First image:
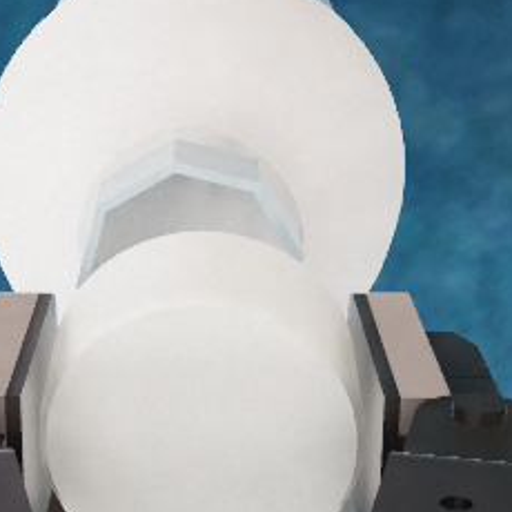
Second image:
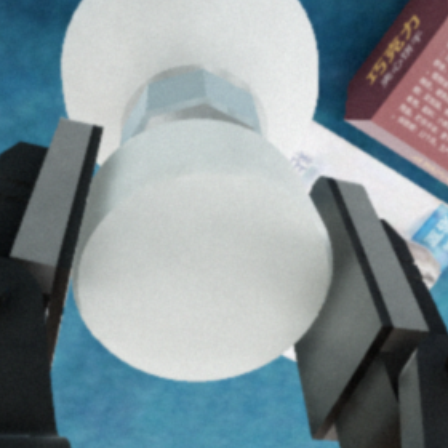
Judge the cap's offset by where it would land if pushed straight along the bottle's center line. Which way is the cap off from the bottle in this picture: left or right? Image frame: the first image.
right
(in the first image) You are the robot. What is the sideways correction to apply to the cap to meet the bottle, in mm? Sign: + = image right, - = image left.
-1.8 mm
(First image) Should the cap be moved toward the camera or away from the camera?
toward the camera
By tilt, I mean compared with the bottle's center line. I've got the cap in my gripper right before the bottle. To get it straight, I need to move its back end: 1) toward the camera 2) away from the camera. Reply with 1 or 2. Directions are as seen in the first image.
1
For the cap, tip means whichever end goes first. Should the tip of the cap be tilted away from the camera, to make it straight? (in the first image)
Yes
